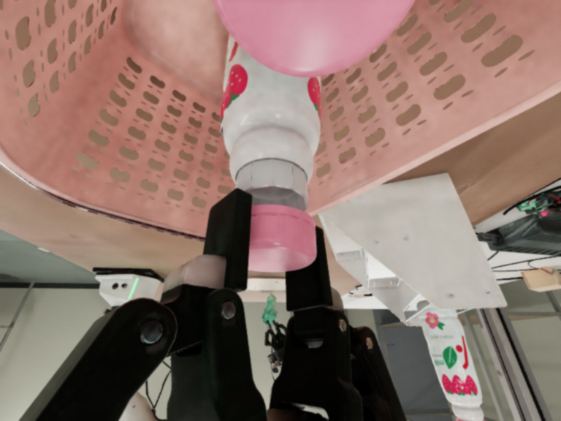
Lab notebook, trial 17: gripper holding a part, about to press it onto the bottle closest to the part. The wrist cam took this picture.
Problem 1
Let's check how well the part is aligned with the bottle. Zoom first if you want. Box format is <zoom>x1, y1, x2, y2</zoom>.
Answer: <zoom>220, 130, 350, 260</zoom>
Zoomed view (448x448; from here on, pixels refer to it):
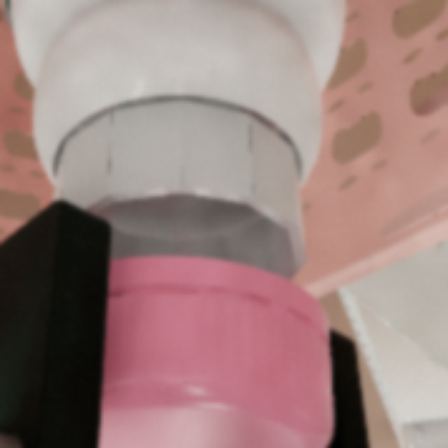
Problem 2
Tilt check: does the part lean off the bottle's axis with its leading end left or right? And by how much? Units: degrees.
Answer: right, 1°
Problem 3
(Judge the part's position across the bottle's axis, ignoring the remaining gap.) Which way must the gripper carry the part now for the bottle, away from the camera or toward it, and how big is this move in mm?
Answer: Toward the camera, 3.5 mm.
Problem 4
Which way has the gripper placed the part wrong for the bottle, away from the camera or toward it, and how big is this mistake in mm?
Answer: Away from the camera, 3.5 mm.
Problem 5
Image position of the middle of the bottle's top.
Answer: (178, 262)
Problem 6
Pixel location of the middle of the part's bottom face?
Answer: (176, 331)
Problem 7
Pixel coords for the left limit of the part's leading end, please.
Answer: (24, 327)
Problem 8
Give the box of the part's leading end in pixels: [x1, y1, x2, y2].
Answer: [22, 255, 328, 386]
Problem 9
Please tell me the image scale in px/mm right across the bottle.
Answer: 7.4
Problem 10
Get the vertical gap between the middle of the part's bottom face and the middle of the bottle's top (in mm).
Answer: 8.7 mm
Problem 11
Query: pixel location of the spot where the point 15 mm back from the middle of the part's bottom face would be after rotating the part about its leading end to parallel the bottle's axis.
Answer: (174, 441)
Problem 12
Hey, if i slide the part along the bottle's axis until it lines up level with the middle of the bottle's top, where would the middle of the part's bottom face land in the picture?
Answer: (177, 275)
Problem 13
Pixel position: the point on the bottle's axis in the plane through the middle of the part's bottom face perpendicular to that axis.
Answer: (177, 320)
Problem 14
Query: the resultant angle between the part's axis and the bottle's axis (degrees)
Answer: 1°
